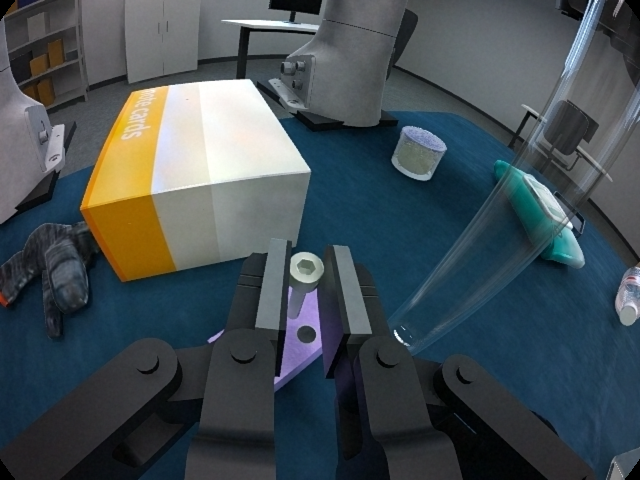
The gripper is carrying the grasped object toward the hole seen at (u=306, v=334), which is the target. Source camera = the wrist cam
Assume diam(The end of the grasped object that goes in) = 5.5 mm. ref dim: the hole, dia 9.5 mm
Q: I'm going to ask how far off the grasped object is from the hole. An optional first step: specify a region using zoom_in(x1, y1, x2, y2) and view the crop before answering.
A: zoom_in(240, 250, 340, 350)
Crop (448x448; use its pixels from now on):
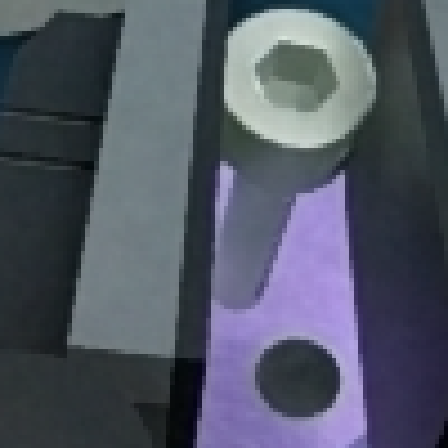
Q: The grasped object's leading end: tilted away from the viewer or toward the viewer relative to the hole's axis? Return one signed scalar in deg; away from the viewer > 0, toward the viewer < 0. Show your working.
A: Leading end at (236, 287)
30 mm back along its center line: (275, 151)
If it were straight, that would be at (277, 129)
The difference has a component of 21.2 px toward the viewer
At about 10.47 px/mm, that's 21.2 / 10.47 = 2.0 mm
Its tail end leans asin(2.0 / 30) = 4° that way, so its leading end points away from the viewer
Final answer: +4
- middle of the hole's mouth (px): (298, 377)
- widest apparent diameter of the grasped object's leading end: 55 px
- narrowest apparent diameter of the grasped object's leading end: 50 px
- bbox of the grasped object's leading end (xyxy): [209, 262, 263, 312]
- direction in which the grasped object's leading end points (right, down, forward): [-0.19, 0.60, 0.78]
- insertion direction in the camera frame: [-0.19, 0.65, 0.73]
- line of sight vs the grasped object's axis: 22°
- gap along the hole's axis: 14.0 mm
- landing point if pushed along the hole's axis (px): (223, 339)
